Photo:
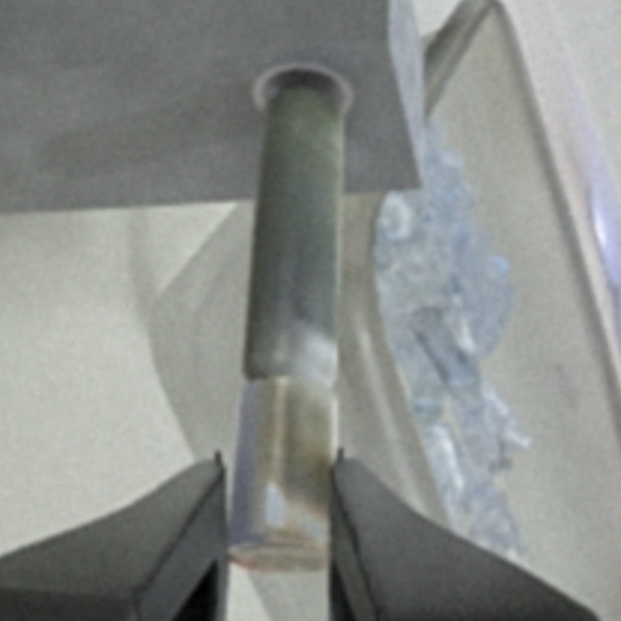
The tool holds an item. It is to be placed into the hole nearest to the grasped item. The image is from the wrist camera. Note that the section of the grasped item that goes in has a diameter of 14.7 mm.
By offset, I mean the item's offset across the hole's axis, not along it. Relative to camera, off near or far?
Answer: Near

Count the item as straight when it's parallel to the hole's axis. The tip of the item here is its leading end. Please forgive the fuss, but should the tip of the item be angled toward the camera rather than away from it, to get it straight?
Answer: Yes
